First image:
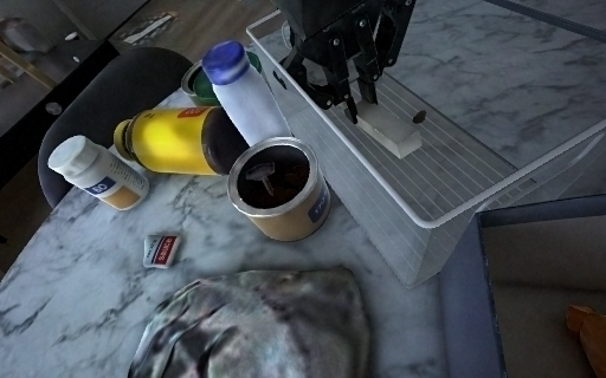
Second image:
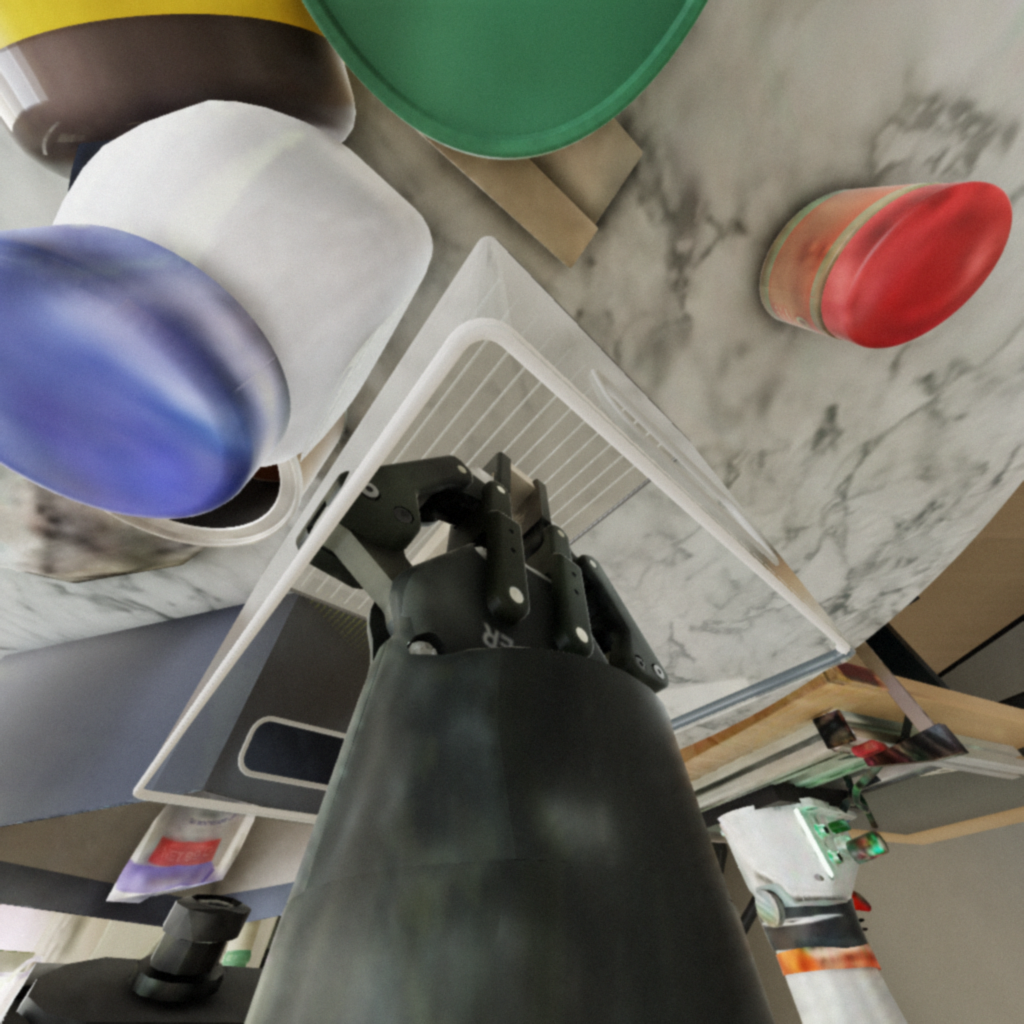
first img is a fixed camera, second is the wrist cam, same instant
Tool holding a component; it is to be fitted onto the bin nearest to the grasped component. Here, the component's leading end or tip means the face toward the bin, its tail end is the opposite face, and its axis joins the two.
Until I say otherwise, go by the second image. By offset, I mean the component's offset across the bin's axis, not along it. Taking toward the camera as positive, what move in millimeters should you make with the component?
-7.6 mm
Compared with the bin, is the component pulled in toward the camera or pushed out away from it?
Pulled in
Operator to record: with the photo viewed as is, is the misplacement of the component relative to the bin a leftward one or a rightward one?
Rightward
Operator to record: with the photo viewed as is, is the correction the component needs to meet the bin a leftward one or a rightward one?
Leftward
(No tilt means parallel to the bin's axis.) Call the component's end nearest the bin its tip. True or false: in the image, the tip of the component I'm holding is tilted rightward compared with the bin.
False
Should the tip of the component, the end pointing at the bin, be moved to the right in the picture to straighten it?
Yes
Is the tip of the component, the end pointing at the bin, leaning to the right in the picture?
No
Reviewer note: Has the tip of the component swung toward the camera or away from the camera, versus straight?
The tip has swung 15° away from the camera.
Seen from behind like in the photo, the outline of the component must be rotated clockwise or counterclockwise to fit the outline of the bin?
counterclockwise
